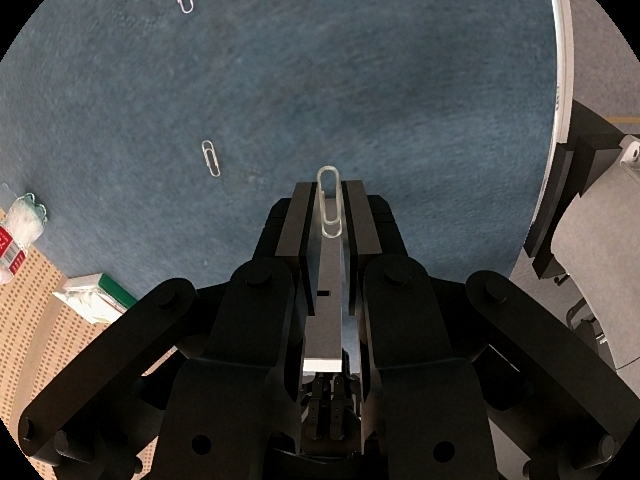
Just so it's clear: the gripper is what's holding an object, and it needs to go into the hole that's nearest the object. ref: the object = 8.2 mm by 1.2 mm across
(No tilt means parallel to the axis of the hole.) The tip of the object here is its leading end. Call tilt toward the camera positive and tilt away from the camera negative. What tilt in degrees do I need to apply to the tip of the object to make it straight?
-8°
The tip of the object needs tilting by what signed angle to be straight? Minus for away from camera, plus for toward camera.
-8°
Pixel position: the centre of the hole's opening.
(319, 293)
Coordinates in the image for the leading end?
(332, 237)
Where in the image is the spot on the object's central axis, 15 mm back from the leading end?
(330, 202)
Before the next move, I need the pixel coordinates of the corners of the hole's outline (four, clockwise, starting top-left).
(309, 290), (329, 290), (329, 296), (308, 296)
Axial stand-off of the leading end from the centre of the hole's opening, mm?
39 mm
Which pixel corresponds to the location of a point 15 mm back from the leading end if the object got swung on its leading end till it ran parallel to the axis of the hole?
(331, 206)
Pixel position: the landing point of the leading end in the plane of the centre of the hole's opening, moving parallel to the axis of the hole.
(334, 292)
